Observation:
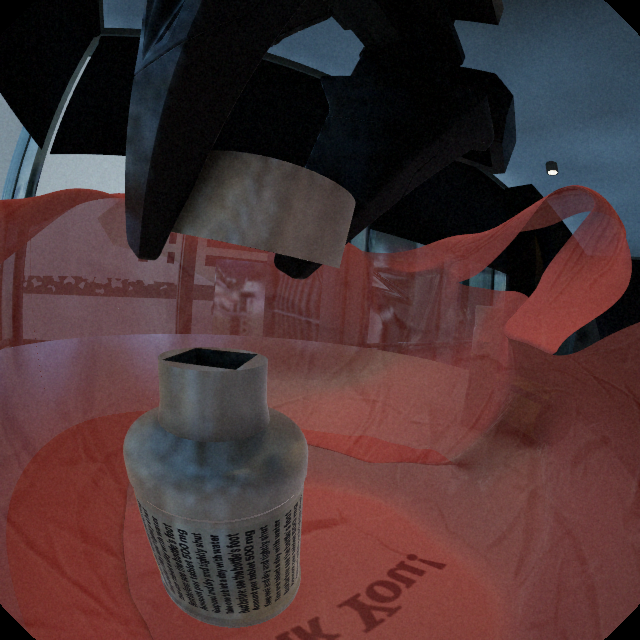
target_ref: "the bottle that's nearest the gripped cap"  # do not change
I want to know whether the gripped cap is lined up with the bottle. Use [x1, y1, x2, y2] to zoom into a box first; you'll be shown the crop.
[110, 110, 500, 500]
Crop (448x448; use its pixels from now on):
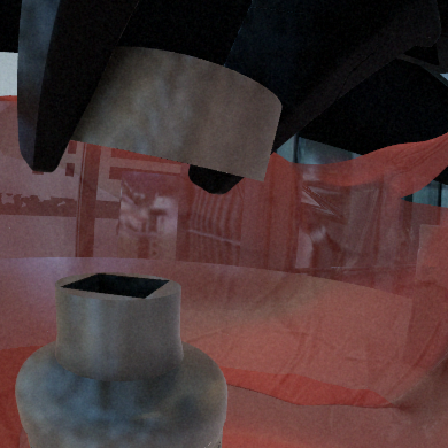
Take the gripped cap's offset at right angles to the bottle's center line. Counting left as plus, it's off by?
-7.6 mm
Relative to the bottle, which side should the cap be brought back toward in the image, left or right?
Left
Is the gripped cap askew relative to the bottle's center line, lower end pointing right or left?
Left
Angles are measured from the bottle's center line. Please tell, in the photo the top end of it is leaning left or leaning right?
right
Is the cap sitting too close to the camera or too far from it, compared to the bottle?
Too close
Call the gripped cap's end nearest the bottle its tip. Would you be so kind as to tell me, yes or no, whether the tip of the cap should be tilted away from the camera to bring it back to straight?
No
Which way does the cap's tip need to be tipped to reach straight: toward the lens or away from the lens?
Toward the lens, by 10°.
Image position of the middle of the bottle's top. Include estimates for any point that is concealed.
[118, 283]
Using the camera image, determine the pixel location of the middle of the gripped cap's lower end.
[160, 157]
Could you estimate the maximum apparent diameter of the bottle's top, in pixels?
127 px
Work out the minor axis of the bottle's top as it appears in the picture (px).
28 px
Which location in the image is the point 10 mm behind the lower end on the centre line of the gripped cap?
[172, 106]
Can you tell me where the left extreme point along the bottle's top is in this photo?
[55, 281]
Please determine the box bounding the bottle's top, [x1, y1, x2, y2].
[54, 272, 181, 300]
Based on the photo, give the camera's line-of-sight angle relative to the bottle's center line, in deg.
78°
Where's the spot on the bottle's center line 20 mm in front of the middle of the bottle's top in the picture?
[120, 200]
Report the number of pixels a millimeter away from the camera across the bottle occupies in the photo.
0.9
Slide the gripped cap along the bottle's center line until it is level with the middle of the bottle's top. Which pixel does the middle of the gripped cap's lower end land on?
[152, 304]
